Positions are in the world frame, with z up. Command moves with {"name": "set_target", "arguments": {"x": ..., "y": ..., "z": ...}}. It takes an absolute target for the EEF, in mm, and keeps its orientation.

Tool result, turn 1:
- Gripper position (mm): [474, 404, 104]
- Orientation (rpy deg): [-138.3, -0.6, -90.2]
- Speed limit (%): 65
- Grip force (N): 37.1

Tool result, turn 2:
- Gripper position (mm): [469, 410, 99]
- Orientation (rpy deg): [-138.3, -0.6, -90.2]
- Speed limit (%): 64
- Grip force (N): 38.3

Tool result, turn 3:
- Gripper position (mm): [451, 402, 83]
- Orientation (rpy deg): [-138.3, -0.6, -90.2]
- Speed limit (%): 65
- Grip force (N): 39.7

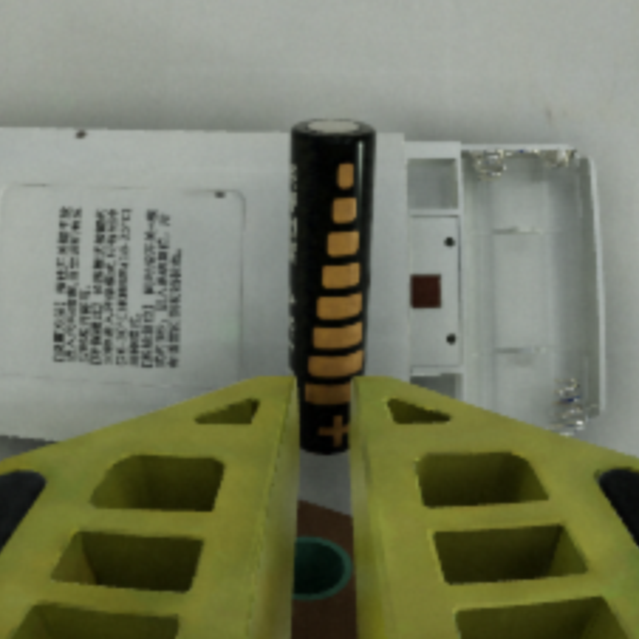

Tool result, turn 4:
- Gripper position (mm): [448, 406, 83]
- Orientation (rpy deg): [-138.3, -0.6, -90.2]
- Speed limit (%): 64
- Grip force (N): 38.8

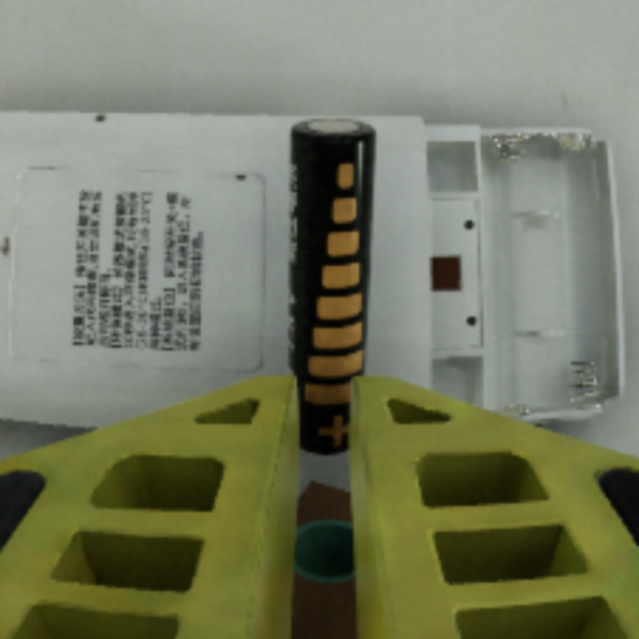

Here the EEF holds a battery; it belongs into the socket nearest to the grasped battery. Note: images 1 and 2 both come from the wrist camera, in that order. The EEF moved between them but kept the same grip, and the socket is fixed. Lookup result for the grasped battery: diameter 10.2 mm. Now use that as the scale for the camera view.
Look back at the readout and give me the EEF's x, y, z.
[448, 406, 83]
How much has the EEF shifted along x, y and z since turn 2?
[-21, -4, -16]
